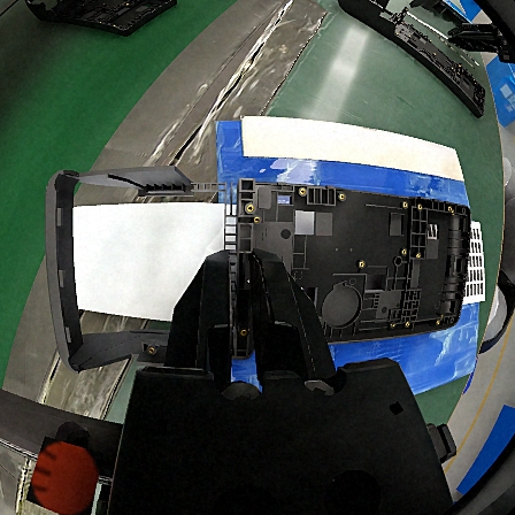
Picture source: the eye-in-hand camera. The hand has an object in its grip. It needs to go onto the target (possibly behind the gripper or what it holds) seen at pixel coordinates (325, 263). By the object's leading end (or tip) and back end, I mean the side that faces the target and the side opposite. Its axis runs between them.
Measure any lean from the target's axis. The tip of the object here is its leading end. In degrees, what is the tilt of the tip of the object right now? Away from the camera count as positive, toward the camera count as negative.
+3°
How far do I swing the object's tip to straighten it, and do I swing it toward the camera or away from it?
3°, toward the camera
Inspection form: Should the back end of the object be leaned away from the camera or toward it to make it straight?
The back end should be leaned 3° away from the camera.
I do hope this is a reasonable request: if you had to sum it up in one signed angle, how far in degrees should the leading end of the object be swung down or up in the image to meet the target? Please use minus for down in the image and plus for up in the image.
-13°
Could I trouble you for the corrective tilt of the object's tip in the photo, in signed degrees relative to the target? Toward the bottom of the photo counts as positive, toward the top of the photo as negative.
+13°
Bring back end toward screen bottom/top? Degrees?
Toward screen top, 13°
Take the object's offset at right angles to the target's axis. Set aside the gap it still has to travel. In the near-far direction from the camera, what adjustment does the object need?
Move it farther from the camera.
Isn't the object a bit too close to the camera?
Yes
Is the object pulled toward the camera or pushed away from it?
pulled
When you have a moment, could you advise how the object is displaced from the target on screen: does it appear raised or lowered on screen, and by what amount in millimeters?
Lowered, 1.3 mm
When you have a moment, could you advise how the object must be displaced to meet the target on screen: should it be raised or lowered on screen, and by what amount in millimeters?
Raised, 1.3 mm
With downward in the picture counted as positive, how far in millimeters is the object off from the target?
+1.3 mm
